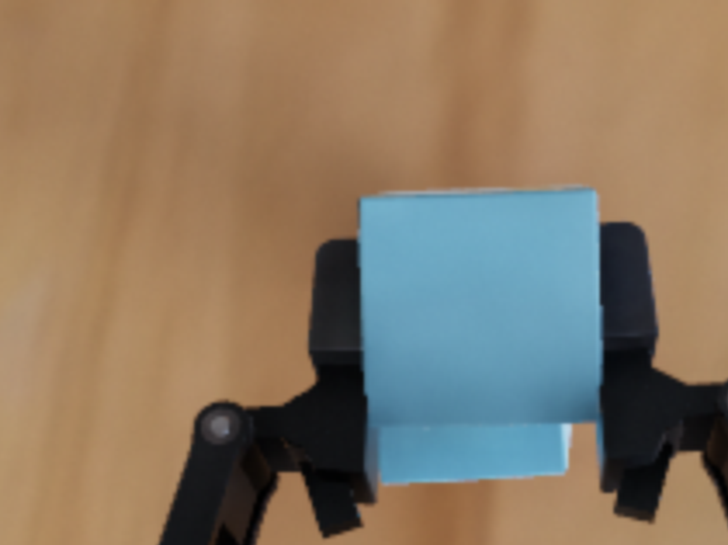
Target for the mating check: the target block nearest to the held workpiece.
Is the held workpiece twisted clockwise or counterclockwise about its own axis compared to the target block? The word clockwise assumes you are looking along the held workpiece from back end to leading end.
clockwise

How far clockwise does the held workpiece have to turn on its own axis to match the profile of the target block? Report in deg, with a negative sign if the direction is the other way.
-4

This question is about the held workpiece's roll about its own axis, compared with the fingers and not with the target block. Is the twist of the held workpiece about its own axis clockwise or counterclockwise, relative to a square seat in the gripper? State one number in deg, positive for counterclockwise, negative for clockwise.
-1

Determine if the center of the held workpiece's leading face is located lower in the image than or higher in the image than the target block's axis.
higher

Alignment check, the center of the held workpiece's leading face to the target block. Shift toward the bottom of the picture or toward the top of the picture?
down
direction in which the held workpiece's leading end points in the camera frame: [0.10, 0.14, 0.99]

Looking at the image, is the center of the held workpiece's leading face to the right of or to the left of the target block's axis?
right

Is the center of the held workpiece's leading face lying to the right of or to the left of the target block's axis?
right

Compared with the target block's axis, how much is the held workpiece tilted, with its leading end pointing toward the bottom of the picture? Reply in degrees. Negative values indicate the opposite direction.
0
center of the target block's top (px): (464, 390)
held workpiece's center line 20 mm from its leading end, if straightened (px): (472, 301)
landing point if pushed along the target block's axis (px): (488, 283)
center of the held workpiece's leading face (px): (486, 285)
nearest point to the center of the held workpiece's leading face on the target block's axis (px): (461, 395)
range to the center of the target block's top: 17.2 cm

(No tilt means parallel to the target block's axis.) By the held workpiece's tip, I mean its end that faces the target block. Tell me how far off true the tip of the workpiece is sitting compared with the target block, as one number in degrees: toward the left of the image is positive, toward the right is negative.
4°
